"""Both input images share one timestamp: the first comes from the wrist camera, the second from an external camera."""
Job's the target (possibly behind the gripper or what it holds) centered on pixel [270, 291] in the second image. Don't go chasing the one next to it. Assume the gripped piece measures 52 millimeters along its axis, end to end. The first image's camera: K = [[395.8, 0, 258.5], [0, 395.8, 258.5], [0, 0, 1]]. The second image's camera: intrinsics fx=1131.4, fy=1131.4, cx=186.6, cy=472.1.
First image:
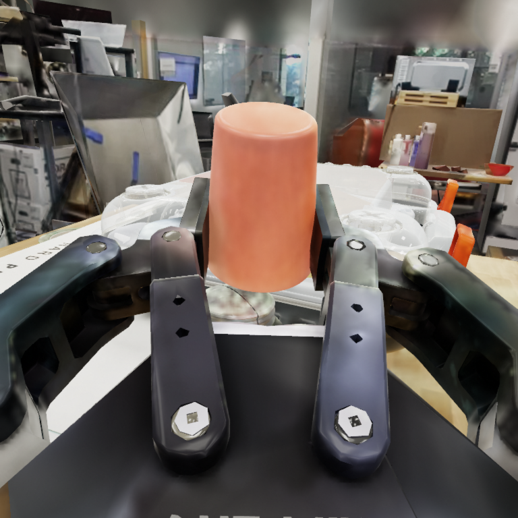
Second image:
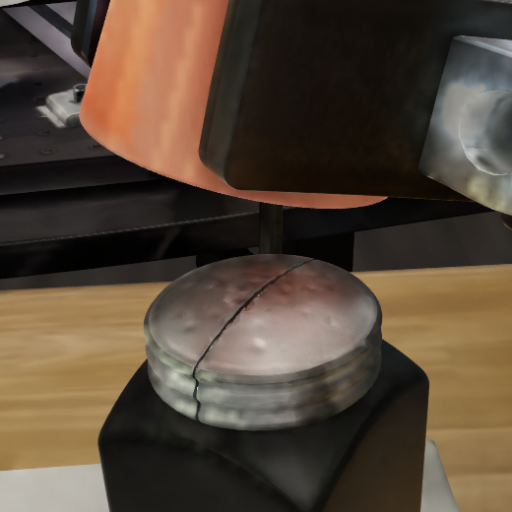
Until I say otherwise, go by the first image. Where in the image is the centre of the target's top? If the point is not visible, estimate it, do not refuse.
(235, 294)

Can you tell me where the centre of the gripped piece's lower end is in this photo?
(259, 256)

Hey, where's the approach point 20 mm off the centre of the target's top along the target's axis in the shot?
(236, 245)

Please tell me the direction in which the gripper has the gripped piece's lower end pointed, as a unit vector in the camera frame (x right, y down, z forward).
[-0.04, 0.78, 0.62]

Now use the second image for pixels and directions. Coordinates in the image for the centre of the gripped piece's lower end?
(237, 150)

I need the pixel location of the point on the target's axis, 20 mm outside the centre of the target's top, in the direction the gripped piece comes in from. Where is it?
(269, 141)

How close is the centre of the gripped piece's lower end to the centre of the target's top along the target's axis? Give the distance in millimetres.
15.8 mm

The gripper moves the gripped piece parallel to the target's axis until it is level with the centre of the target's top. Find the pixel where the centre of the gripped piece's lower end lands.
(240, 263)

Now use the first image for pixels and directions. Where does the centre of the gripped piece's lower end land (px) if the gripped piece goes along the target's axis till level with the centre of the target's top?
(257, 294)

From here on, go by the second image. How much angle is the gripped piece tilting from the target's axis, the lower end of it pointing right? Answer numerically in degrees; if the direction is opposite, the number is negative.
-15

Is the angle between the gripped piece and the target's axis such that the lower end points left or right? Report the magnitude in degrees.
Left, 15°

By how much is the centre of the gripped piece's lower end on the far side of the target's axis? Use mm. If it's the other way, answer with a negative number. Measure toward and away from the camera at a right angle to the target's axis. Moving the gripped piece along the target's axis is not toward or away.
7.6

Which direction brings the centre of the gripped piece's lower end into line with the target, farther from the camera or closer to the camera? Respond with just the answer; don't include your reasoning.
Closer

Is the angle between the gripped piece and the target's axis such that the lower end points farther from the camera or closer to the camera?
Closer

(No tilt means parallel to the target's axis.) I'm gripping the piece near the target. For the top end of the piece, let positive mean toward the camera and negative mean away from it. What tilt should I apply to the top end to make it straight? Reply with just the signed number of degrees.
7

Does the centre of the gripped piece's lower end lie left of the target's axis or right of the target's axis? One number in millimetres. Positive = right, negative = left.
-3.8

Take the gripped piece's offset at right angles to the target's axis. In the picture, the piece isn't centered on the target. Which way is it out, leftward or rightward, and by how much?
Leftward, 3.8 mm

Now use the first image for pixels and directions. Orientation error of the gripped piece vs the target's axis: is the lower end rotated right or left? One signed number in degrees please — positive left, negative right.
0

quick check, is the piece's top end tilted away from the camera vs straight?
no
